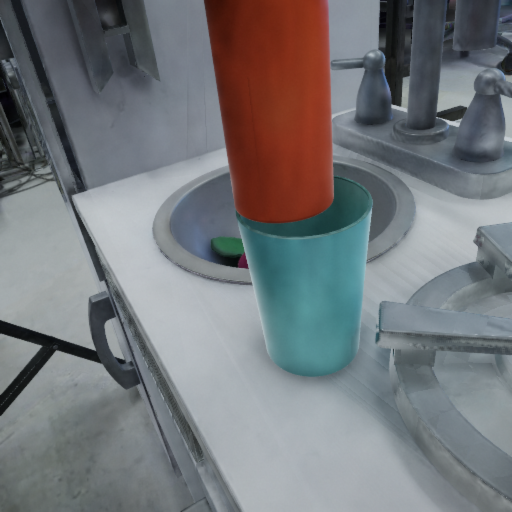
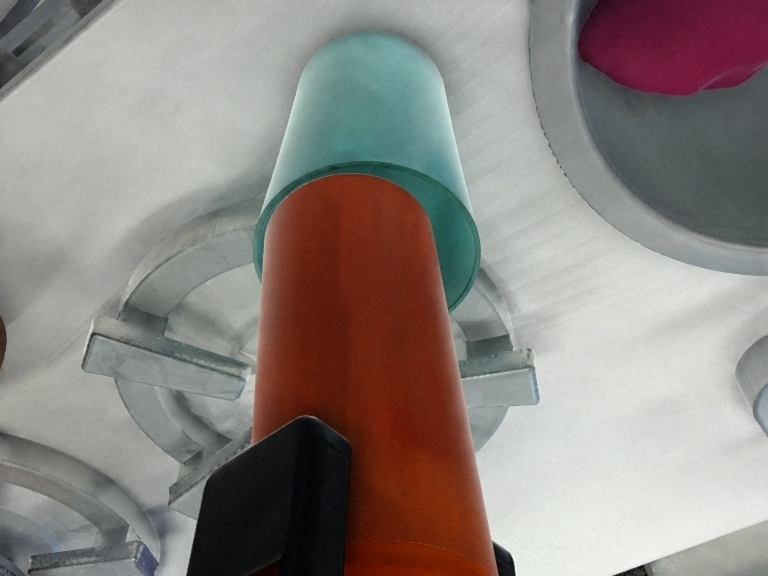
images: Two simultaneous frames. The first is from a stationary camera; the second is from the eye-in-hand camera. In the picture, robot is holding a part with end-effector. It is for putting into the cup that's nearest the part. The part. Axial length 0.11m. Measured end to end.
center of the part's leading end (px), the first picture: (284, 203)
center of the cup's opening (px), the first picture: (302, 202)
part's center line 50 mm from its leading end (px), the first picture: (269, 44)
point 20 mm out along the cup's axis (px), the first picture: (298, 147)
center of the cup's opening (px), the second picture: (366, 259)
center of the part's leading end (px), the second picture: (349, 241)
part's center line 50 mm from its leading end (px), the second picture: (360, 431)
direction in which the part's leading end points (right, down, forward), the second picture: [-0.07, -0.64, 0.76]
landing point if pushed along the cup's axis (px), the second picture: (349, 235)
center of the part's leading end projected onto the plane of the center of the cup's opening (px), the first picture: (284, 207)

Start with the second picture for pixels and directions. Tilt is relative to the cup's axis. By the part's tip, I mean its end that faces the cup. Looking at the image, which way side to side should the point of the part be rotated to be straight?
Right

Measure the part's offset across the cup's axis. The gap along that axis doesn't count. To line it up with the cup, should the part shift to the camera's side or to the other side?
the other side

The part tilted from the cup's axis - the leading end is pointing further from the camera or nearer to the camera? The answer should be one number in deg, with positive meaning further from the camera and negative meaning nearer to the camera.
0.6
